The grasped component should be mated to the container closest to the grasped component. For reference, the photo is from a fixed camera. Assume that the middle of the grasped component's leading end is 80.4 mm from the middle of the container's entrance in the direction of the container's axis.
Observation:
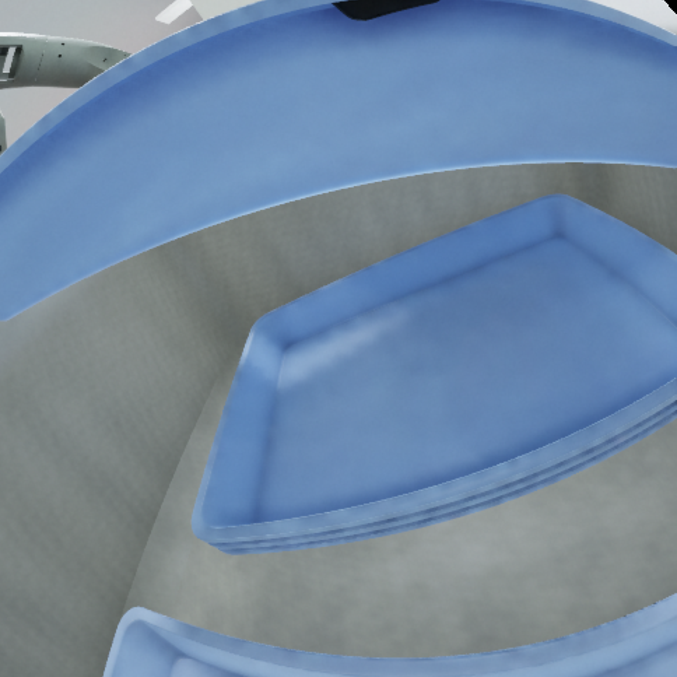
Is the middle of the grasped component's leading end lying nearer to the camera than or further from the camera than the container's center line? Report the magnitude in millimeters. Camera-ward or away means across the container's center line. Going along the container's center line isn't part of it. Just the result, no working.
Nearer, 7.9 mm
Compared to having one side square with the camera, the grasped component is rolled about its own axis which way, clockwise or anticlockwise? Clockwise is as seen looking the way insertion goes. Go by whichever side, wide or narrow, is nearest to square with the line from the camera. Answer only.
Anticlockwise
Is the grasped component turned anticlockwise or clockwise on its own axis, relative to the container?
Anticlockwise
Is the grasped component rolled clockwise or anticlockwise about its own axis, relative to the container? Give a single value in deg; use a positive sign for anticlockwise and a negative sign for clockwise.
+4
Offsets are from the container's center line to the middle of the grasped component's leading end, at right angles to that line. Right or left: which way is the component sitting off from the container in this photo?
left
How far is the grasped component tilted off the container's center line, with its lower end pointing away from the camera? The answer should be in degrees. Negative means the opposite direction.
-10
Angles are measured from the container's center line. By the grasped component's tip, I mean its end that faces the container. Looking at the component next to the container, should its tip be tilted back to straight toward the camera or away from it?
Its tip should be tilted back away from the camera.
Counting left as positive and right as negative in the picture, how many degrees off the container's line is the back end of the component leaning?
-13°
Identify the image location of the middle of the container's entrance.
(441, 314)
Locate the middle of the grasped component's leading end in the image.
(378, 178)
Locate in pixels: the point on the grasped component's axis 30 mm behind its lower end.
(360, 111)
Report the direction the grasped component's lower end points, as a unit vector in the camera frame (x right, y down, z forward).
[0.25, 0.86, 0.44]
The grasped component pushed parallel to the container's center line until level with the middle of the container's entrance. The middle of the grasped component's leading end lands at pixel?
(439, 324)
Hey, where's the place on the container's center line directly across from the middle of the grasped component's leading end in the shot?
(382, 173)
